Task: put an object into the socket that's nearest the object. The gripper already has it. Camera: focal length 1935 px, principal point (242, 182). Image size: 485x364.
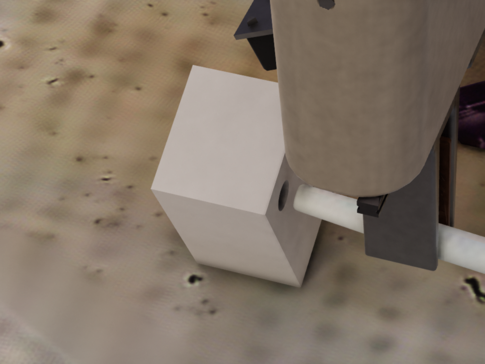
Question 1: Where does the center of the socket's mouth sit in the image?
(283, 195)

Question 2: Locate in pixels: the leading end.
(296, 196)

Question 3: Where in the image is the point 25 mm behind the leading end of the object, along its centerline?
(360, 215)

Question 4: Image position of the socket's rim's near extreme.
(279, 194)

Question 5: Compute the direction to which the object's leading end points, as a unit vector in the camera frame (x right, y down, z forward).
[-0.94, -0.29, 0.19]

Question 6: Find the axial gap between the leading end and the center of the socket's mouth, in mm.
5

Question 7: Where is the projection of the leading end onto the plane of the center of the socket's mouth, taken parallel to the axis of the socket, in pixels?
(283, 193)

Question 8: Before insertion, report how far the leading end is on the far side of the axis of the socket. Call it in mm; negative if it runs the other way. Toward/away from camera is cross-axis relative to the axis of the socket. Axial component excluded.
-1

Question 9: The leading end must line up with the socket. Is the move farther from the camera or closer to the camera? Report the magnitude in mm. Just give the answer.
1 mm farther

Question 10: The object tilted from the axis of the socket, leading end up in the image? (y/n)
Yes

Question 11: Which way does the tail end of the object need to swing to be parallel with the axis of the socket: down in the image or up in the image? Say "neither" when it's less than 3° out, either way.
Up

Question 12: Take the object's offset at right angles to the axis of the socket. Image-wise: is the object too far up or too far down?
Too far up

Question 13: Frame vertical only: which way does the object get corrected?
Toward the bottom

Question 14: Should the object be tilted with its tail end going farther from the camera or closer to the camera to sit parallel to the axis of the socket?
Closer

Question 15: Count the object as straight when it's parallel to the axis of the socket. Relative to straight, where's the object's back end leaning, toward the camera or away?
It's leaning away from the camera.
